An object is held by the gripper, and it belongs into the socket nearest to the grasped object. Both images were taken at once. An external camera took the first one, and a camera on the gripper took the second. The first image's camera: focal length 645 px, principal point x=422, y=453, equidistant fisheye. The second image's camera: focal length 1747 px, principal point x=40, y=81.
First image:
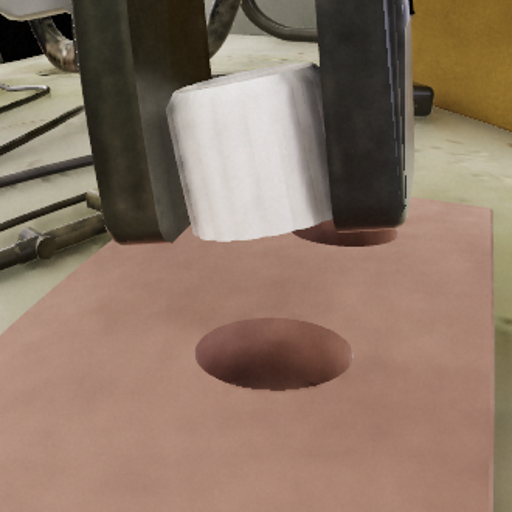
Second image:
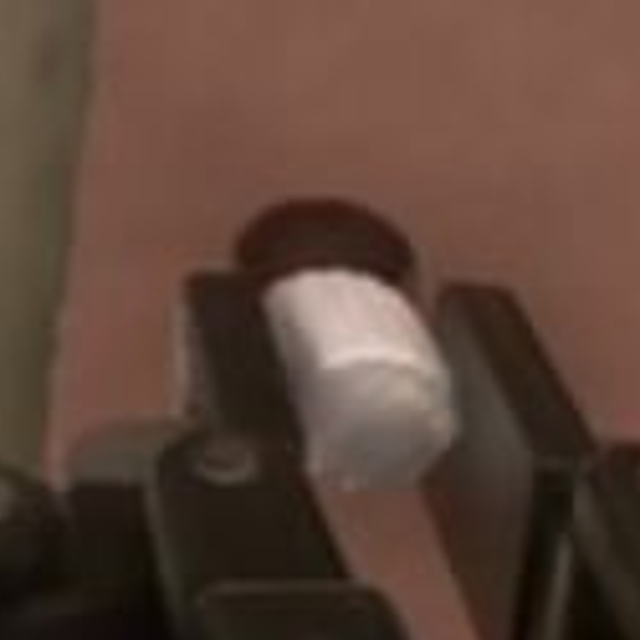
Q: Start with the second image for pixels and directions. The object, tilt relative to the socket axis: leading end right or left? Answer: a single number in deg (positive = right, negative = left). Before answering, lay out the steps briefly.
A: Leading end at x=327, y=344
10 mm back along its center line: x=353, y=391
If it were straight, that would be at x=330, y=391
The difference has a component of 22.5 px right
At about 10.87 px/mm, that's 22.5 / 10.87 = 2.1 mm
Its rear end leans asin(2.1 / 10) = 12° that way, so its leading end points left
Final answer: -12
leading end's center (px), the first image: x=272, y=213
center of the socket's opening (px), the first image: x=273, y=350
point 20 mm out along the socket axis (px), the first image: x=272, y=199
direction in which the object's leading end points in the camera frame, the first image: [0.10, 0.76, 0.64]
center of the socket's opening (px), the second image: x=323, y=274
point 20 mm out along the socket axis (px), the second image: x=328, y=354
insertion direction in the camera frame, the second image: [0.13, -0.29, 0.95]
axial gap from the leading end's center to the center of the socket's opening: 18.4 mm
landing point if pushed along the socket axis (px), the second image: x=322, y=271
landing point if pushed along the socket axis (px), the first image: x=273, y=352
